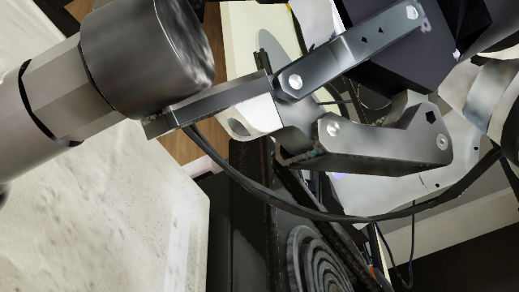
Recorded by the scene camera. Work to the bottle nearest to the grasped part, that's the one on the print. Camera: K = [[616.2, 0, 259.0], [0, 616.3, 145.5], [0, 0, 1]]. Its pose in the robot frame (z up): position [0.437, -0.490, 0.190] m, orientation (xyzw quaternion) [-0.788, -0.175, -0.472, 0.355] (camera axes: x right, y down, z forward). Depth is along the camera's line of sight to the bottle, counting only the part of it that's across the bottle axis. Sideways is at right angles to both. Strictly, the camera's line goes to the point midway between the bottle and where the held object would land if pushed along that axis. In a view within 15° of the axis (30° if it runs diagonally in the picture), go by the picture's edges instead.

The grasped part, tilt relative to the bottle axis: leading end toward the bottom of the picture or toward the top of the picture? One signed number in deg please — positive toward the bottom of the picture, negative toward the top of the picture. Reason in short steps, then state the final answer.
Leading end at (116, 67)
20 mm back along its center line: (175, 39)
If it were straight, that would be at (173, 36)
The difference has a component of 3.4 px toward the bottom of the picture
At about 3.67 px/mm, that's 3.4 / 3.67 = 0.9 mm
Its back end leans asin(0.9 / 20) = 3° that way, so its leading end points toward the top of the picture
Answer: -3

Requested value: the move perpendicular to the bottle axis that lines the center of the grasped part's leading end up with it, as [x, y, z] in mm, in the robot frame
[2.0, 3.1, 0.0]

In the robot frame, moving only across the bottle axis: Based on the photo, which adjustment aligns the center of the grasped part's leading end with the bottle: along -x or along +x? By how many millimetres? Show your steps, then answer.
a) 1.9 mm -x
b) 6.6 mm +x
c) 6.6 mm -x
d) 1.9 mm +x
Move toward the bottom of the picture ≈ 0.3 mm, along [0.89, -0.46, 0.00]
Move to the far side ≈ 3.6 mm, along [0.46, 0.89, 0.00]
x: 0.3 × 0.89 + 3.6 × 0.46 = 1.9 mm
Answer: d

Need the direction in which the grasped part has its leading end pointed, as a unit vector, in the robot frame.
[-0.05, 0.01, -1.00]

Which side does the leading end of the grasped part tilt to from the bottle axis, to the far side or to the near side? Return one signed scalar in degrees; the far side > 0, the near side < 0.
-1

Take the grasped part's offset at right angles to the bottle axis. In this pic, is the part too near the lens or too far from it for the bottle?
Too near

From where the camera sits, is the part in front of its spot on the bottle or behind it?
in front

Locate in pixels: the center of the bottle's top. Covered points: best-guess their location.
(110, 71)

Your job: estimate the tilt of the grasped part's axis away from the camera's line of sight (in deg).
65

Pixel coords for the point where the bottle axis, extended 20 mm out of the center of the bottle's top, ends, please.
(166, 41)

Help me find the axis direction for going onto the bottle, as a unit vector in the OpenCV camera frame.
[-0.87, 0.39, 0.30]

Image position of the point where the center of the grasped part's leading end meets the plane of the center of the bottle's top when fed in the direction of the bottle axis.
(105, 73)
